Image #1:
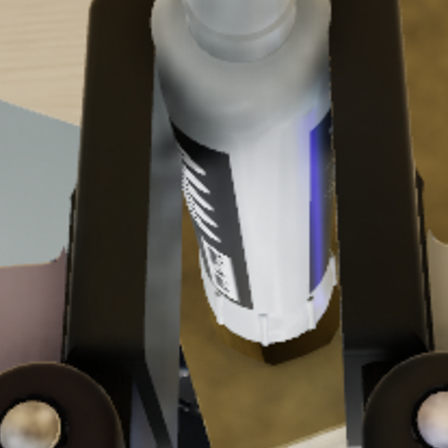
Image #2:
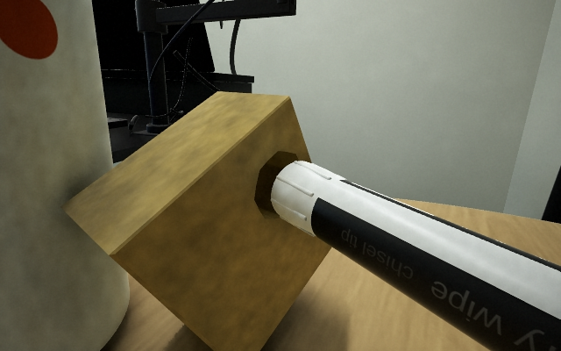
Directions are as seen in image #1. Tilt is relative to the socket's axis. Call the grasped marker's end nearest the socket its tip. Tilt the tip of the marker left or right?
Right

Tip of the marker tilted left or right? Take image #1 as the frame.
Left

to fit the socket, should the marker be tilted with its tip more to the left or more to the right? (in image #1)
right
